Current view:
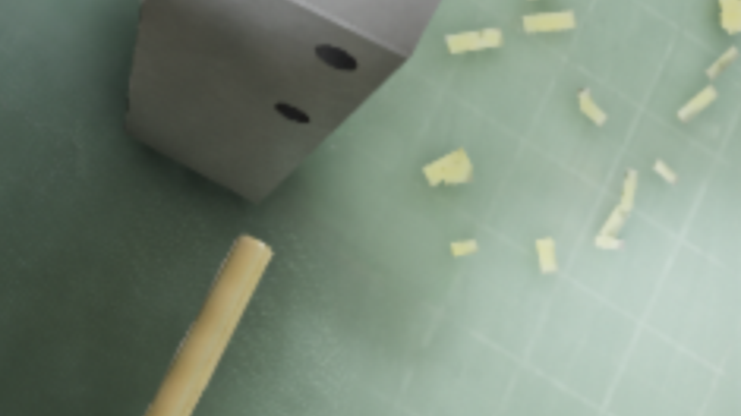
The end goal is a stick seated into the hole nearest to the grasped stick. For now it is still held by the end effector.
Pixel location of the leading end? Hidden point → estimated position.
x=255, y=243

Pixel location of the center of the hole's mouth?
x=335, y=57

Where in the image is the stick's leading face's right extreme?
x=273, y=251

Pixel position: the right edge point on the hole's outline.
x=357, y=67

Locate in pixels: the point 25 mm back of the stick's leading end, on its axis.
x=173, y=403

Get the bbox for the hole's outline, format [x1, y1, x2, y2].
[314, 44, 357, 70]

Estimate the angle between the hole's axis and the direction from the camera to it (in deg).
66°

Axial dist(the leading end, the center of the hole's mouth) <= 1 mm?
No

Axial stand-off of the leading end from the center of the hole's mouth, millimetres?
26.0 mm

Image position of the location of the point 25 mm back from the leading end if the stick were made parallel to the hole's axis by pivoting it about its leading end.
x=171, y=402

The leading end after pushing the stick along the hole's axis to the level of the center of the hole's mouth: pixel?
x=339, y=86

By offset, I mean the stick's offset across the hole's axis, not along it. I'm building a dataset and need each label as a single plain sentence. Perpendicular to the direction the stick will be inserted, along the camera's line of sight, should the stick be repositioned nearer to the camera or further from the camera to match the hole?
It should be repositioned nearer to the camera.

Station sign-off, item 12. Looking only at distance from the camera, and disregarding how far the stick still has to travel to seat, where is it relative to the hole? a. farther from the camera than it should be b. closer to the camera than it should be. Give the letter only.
a

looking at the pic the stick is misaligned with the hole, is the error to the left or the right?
to the right

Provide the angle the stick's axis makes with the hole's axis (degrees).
1°
